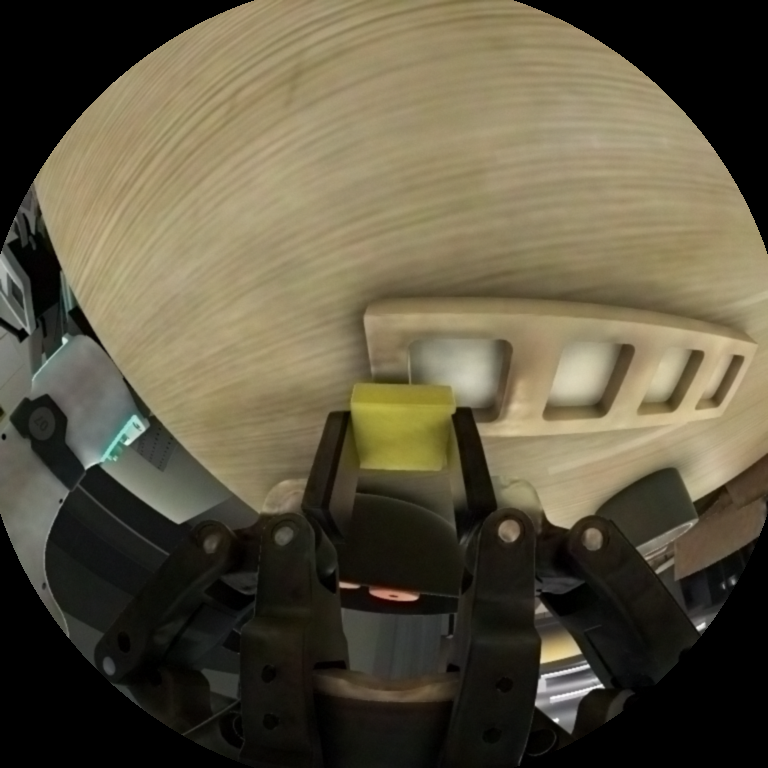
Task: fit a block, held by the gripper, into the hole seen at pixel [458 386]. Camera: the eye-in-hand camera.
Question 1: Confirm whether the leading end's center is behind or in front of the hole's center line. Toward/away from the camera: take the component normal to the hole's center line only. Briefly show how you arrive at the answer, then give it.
Leading end at (401, 419), hole at (458, 386)
Gap along the axis ≈ 6.6 mm
Pushed straight in, it lands at (403, 406)
Its miss has a component of 18.9 px away from the viewer
Scale that way ≈ 2.17 px/mm
Offset = 18.9 / 2.17 = 8.7 mm
Answer: Behind
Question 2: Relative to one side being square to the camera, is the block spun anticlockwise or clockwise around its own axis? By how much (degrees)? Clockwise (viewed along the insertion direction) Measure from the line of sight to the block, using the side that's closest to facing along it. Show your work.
Across its leading end, its midline runs from (357, 417) to (445, 420)
Square to the camera, that would run from (357, 418) to (445, 419)
So it's rolled about 2° clockwise
Answer: Clockwise, 2 degrees
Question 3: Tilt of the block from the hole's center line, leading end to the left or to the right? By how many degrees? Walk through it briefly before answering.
Leading end at (401, 419)
10 mm back along its center line: (401, 440)
If it were straight, that would be at (399, 441)
The difference has a component of 2.2 px to the right
At about 3.13 px/mm, that's 2.2 / 3.13 = 0.7 mm
Its back end leans asin(0.7 / 10) = 4° that way, so its leading end points to the left
Answer: Left, 4 degrees
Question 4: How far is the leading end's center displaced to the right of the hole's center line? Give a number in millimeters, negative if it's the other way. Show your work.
Leading end at (401, 419), hole at (458, 386)
Gap along the axis ≈ 6.6 mm
Pushed straight in, it lands at (403, 406)
Its miss has a component of 55.9 px to the left
Scale that way ≈ 2.87 px/mm
Offset = 55.9 / 2.87 = 19.5 mm
Answer: -19.5
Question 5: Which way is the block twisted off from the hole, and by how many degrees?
Clockwise, 5°
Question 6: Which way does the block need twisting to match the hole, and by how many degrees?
Counterclockwise, 5°
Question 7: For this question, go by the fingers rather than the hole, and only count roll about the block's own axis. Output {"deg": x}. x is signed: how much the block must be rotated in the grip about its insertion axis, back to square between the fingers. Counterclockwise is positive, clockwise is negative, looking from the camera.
{"deg": 6}
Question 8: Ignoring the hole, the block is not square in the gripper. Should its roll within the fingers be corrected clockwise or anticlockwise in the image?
Anticlockwise
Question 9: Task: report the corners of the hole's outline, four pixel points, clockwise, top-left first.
(406, 339), (515, 339), (497, 423), (410, 423)
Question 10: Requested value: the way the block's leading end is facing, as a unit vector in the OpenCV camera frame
[0.05, -0.60, 0.80]
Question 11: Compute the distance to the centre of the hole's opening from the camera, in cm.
9.5 cm
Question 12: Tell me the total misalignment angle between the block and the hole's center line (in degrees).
4 degrees
